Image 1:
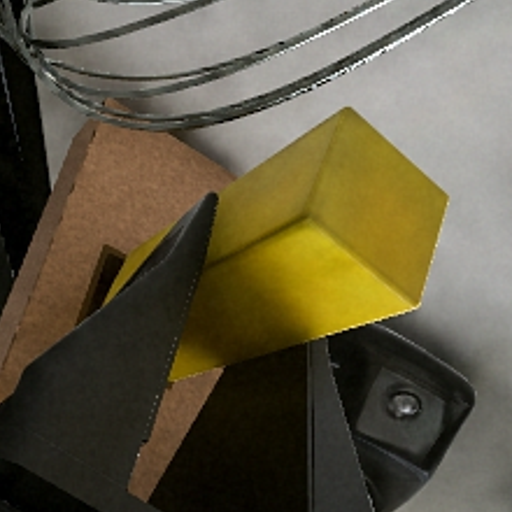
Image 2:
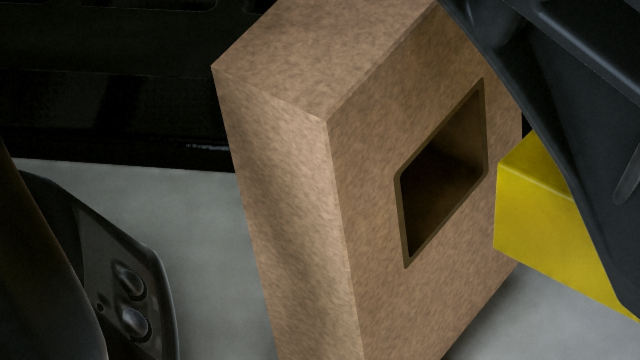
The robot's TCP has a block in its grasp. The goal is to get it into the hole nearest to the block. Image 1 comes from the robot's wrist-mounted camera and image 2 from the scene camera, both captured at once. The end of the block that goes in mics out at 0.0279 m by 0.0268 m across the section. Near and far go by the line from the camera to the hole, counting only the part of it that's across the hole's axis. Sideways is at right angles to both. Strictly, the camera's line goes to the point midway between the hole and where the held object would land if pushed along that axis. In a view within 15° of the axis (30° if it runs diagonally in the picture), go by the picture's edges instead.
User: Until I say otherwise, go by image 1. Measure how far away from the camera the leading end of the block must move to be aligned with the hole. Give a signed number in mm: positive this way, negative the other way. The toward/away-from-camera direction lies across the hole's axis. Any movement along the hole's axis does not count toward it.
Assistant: 9

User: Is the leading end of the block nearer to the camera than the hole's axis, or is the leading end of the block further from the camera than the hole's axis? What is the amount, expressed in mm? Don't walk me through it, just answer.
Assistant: 9 mm nearer

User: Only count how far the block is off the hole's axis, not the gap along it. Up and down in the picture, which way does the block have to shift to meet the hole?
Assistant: Up

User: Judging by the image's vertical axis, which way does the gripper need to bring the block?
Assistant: Up
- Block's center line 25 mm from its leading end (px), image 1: (200, 292)
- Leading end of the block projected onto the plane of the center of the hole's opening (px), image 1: (116, 333)
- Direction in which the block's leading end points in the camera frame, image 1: [-0.45, 0.22, 0.87]

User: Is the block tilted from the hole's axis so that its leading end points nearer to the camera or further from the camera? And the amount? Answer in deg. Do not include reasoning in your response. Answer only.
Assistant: 0°
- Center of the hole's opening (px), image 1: (137, 316)
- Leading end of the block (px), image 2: (527, 172)

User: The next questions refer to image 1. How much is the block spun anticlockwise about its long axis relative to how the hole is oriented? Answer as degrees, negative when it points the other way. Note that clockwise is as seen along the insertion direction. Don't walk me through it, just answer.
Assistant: -8
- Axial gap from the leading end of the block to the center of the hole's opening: 20 mm
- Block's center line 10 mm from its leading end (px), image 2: (565, 190)
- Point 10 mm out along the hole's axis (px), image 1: (153, 308)
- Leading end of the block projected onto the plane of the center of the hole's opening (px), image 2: (453, 138)
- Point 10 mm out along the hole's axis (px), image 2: (479, 191)
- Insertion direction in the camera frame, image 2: [-0.79, -0.40, 0.46]
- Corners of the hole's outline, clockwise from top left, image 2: (478, 87), (483, 173), (409, 259), (399, 175)
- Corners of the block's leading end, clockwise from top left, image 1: (129, 251), (204, 306), (170, 383), (88, 328)
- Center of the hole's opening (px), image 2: (443, 174)
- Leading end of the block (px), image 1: (149, 316)

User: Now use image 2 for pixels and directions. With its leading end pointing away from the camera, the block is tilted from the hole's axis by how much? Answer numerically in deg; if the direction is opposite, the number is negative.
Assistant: 1
